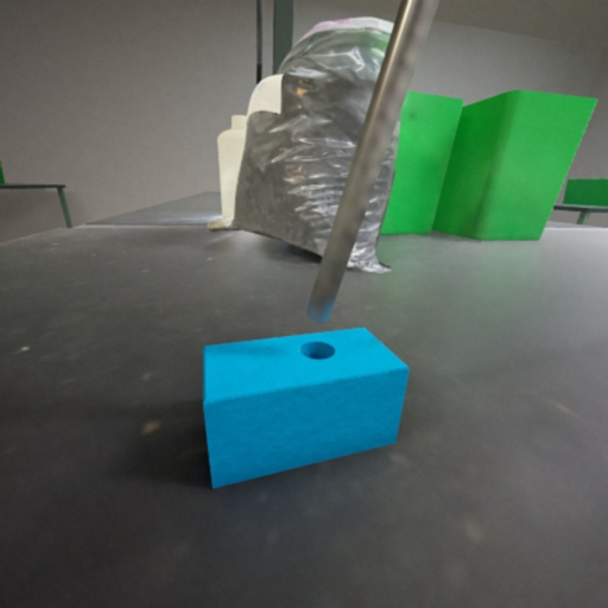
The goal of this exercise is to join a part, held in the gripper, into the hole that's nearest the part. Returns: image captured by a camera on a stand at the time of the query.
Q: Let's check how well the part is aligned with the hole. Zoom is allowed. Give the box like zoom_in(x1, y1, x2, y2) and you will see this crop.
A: zoom_in(260, 230, 470, 440)
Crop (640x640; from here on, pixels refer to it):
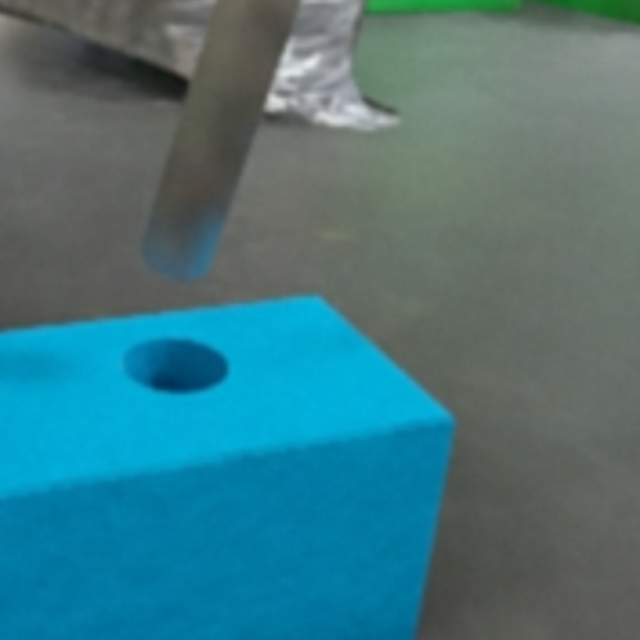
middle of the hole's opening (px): [175, 364]
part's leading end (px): [172, 264]
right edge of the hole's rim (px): [229, 367]
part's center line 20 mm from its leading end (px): [239, 58]
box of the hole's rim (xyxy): [120, 337, 228, 393]
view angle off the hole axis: 60 degrees
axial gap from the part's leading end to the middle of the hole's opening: 11.7 mm
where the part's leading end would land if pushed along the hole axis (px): [166, 375]
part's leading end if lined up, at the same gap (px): [181, 255]

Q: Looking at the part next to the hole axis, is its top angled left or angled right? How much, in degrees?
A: right, 13 degrees

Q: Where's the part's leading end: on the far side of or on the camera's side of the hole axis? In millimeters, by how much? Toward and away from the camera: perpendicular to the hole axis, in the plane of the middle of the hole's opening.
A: camera's side, 2.3 mm

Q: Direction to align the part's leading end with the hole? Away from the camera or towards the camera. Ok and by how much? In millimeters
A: away, 2.3 mm
